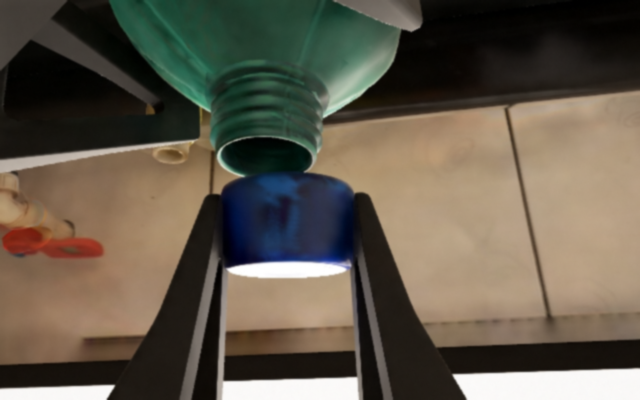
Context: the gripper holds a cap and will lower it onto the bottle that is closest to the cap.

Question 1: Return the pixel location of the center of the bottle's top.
(266, 159)
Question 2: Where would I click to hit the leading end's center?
(288, 193)
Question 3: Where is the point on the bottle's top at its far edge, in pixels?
(267, 180)
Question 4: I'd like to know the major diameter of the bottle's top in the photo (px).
102
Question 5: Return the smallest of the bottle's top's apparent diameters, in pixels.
46
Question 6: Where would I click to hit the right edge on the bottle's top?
(317, 160)
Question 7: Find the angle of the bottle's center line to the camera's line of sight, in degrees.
63
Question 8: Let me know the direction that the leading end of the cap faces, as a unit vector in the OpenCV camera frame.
[-0.02, -0.96, 0.28]
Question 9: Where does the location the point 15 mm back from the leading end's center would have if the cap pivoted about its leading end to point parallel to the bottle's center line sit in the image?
(288, 248)
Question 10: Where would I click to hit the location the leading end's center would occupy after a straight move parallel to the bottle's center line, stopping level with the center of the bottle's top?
(288, 159)
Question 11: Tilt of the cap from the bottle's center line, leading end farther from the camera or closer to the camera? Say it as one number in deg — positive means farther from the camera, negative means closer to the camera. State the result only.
-6
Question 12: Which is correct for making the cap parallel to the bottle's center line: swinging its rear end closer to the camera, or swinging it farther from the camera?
Closer
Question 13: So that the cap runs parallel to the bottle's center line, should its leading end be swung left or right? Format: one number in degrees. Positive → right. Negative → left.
+1
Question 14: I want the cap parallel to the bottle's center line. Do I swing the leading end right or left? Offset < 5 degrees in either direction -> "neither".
neither
